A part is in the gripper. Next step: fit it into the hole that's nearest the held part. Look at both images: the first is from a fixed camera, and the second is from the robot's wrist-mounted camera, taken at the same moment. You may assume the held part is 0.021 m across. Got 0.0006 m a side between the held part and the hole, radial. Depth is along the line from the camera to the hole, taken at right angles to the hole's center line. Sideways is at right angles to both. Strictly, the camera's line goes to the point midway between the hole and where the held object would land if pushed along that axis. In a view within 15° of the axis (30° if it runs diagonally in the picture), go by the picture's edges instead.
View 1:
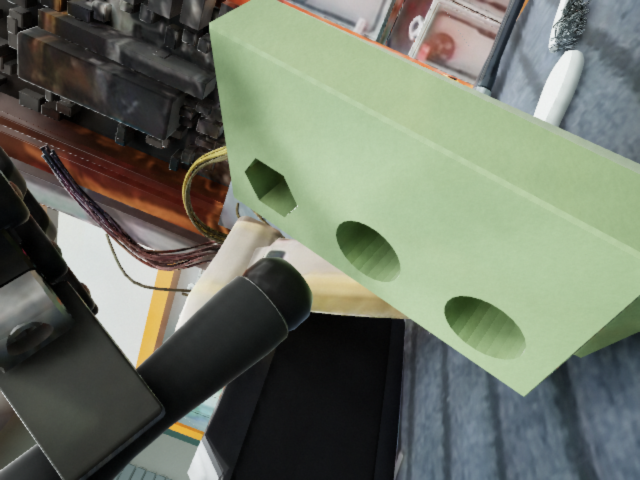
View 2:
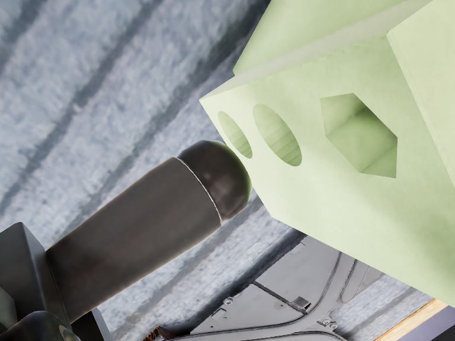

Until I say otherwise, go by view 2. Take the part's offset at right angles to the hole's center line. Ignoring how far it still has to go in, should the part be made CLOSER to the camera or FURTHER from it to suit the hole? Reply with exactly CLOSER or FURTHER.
FURTHER

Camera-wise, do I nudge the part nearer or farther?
farther

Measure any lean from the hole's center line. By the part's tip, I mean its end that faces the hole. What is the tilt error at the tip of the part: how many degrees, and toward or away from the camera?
7° away from the camera
